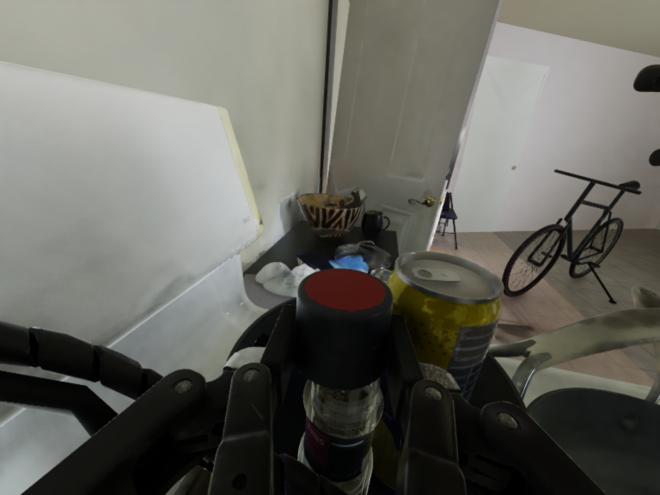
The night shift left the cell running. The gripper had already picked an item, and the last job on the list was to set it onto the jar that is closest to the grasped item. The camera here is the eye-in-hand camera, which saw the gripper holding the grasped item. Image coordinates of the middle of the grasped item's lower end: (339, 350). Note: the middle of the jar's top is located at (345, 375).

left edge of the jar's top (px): (312, 370)
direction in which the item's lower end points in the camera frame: [-0.06, 0.93, 0.36]
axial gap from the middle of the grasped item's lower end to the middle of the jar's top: 15 mm
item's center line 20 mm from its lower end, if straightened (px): (343, 315)
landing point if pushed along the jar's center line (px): (337, 374)
